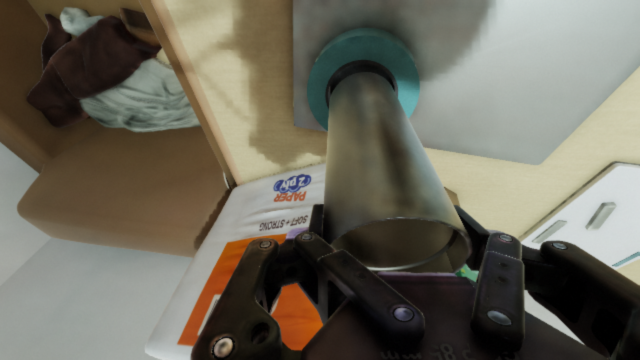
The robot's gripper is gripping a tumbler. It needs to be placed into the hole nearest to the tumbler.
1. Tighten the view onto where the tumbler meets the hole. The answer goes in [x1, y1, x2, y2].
[220, 20, 520, 320]
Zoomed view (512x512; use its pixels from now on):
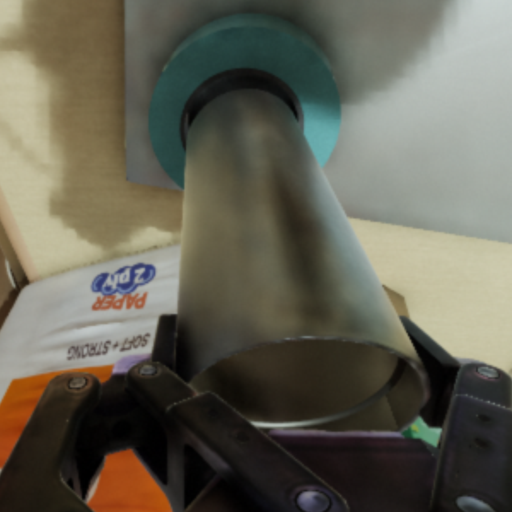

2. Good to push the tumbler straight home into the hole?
No. Swing the tumbler's tail end 8° to the left and 3° further from the camera, pivoting on its leading end. Move the tumbler 2 mm to the left and 4 mm nearer to the camera. Then slide it straight in.
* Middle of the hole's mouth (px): [240, 132]
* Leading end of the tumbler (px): [241, 144]
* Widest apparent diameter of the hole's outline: 114 px
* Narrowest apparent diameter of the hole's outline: 106 px
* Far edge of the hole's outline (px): [235, 180]
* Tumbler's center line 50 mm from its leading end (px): [249, 184]
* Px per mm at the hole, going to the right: 1.5
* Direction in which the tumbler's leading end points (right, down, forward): [0.03, -0.68, 0.73]
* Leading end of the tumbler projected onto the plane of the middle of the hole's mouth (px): [242, 137]
